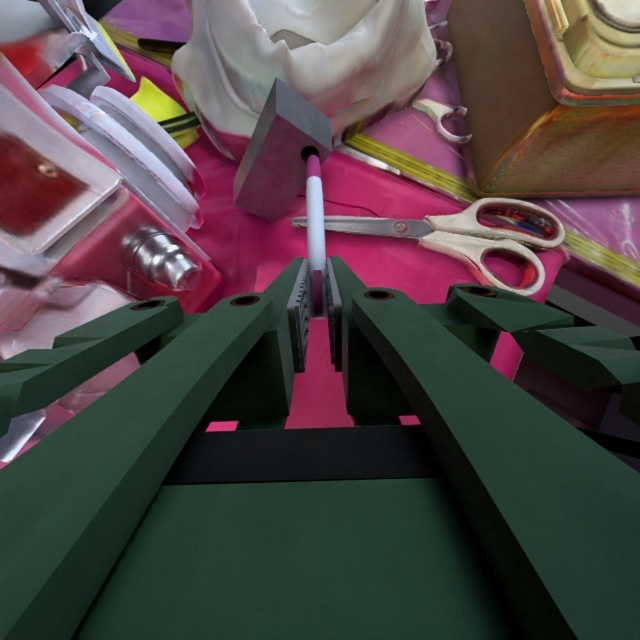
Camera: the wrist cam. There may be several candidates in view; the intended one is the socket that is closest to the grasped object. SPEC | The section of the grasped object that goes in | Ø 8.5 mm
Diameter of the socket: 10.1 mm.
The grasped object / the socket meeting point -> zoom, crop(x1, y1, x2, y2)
crop(270, 120, 370, 220)
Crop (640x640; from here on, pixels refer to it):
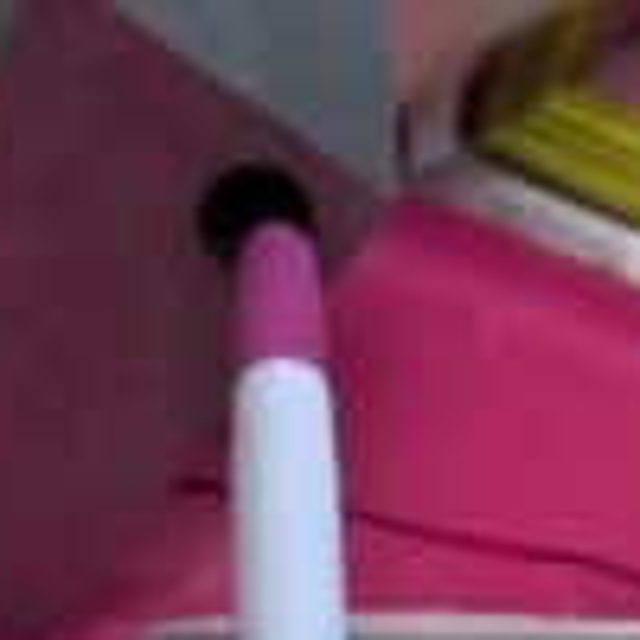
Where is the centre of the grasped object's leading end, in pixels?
(275, 242)
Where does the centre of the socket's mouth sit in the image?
(255, 221)
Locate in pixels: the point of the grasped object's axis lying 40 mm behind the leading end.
(290, 627)
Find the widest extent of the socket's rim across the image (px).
111 px
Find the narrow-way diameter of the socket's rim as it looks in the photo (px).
104 px
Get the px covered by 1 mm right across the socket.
10.9
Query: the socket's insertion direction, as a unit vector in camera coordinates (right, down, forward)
[-0.04, -0.98, 0.21]
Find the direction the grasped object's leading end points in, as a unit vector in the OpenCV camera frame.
[-0.04, -0.98, 0.21]
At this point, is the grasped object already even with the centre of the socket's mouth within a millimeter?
no
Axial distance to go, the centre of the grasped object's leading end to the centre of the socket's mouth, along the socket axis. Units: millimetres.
2.7 mm
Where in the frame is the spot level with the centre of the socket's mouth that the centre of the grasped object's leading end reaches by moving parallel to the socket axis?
(274, 218)
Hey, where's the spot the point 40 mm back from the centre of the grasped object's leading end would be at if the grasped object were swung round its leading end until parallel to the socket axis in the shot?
(291, 627)
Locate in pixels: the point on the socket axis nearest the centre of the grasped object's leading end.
(256, 245)
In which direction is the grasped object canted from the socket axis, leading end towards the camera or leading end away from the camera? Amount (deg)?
0 degrees
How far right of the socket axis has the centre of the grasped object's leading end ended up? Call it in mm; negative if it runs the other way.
1.8
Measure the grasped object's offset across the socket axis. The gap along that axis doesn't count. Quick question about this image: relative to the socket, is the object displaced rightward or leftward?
It's displaced rightward.
